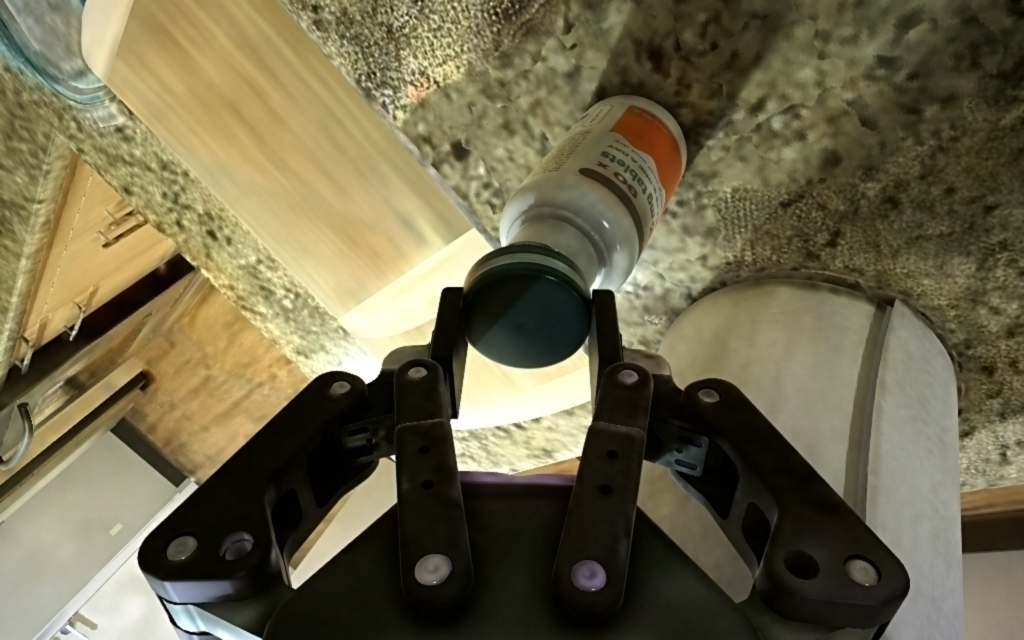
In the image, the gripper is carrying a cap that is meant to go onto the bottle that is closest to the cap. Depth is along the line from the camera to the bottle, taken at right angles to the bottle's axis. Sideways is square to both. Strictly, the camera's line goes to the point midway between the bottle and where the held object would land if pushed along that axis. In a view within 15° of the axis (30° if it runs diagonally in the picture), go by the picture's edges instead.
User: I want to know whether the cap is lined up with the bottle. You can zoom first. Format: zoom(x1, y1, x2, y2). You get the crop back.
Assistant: zoom(430, 170, 660, 400)
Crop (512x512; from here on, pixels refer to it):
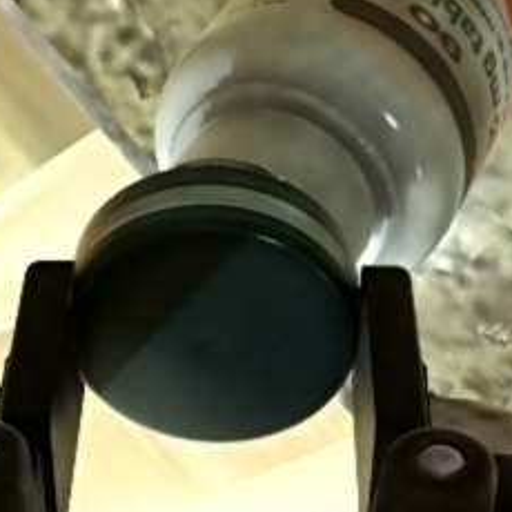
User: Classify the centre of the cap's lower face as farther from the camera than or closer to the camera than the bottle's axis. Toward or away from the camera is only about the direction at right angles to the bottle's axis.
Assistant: closer
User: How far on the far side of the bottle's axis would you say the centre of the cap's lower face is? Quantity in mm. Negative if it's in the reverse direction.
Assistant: -2
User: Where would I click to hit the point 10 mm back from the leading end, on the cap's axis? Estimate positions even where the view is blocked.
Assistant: [211, 327]
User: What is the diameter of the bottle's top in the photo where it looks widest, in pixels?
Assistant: 216 px
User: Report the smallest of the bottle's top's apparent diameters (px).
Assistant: 158 px
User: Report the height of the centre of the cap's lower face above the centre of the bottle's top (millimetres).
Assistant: 10 mm
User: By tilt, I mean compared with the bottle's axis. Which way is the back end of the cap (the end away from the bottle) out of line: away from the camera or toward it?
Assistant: Toward it
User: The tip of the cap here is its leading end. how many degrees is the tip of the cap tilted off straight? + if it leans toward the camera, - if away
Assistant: -10°
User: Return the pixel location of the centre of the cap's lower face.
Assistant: [215, 281]
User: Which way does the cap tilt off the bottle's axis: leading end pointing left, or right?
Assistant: left
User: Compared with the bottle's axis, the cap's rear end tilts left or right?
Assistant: right
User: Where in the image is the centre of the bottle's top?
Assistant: [240, 250]
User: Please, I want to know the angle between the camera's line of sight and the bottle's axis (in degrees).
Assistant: 43 degrees
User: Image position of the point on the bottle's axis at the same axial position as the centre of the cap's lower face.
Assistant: [212, 290]
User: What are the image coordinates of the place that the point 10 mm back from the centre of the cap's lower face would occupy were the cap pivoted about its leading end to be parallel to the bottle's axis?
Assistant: [185, 323]
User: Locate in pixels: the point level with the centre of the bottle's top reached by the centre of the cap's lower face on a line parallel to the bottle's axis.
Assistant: [243, 241]
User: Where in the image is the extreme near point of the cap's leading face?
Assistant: [279, 176]
